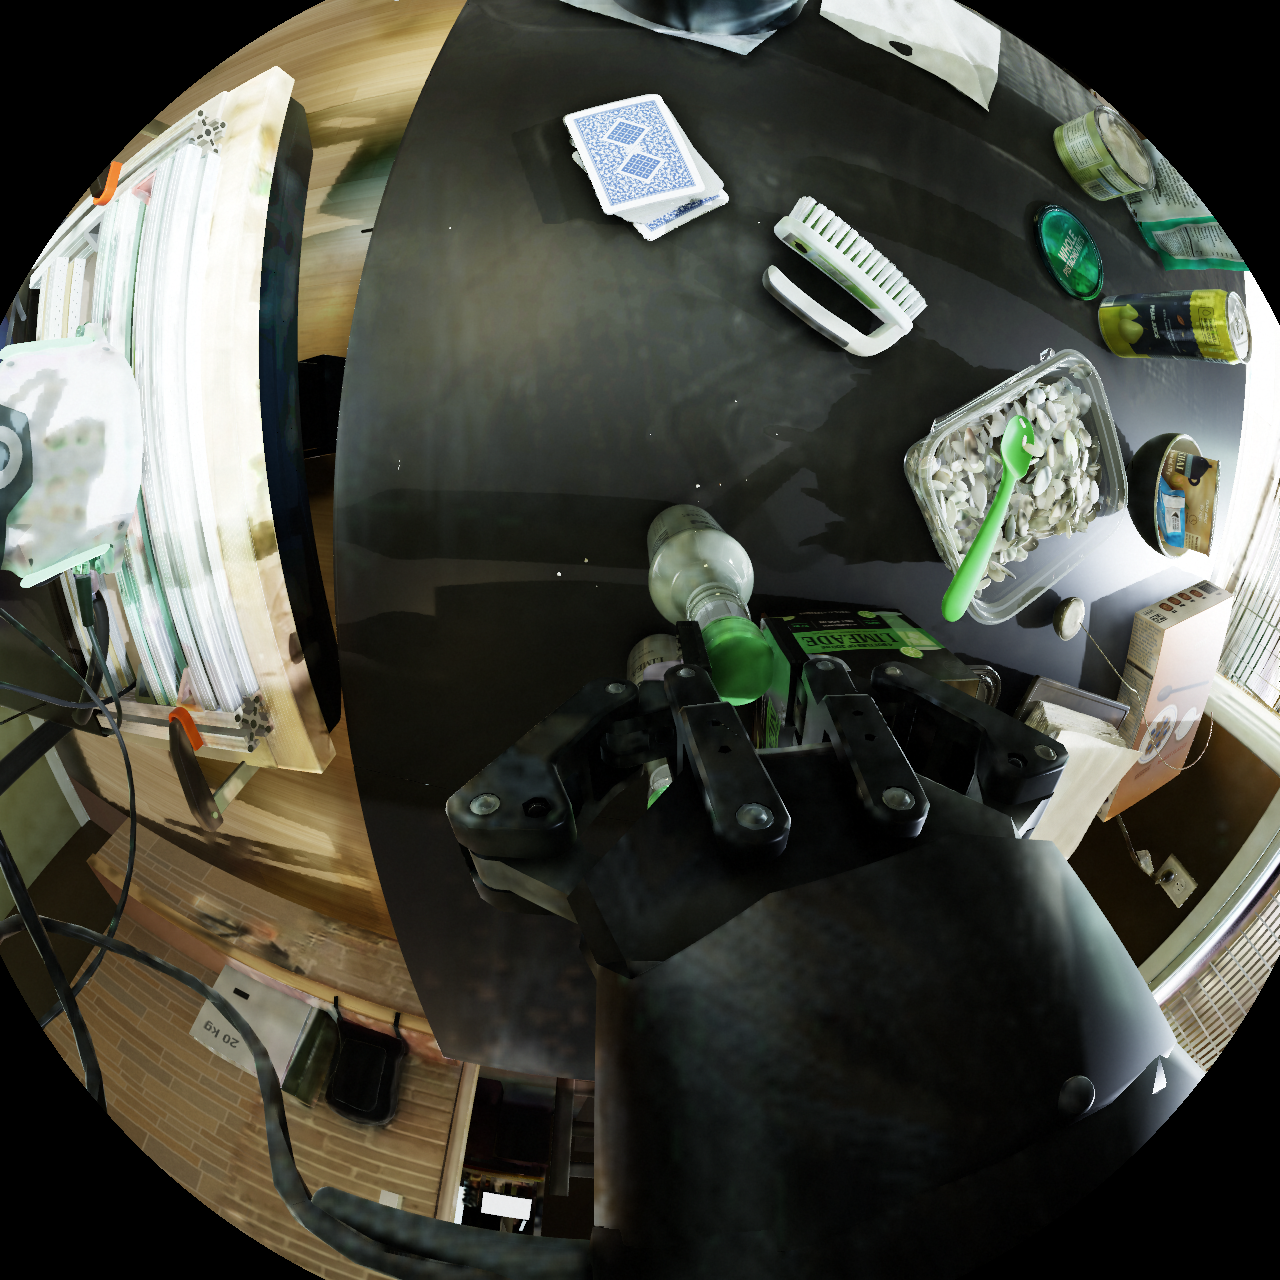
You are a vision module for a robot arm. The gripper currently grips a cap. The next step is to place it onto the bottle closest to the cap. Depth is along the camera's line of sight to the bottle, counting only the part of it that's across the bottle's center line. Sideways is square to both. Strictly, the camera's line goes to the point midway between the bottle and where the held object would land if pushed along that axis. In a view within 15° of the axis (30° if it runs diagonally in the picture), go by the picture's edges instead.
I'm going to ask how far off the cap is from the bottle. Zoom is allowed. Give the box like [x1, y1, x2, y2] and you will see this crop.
[670, 570, 800, 700]
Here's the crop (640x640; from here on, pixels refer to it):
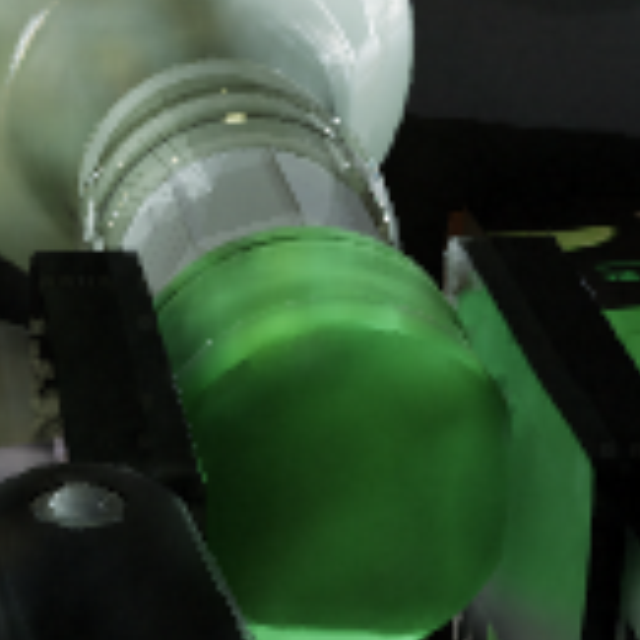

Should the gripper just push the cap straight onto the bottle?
No. Move the cap 2.8 mm toward the camera. Then slide it straight on.
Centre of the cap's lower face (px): (292, 389)
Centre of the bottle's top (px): (277, 345)
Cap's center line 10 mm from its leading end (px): (318, 453)
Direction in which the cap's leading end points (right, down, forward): [-0.01, -0.41, 0.91]
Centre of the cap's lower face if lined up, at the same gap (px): (282, 355)
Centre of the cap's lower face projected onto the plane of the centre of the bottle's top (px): (288, 378)
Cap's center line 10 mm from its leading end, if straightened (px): (318, 454)
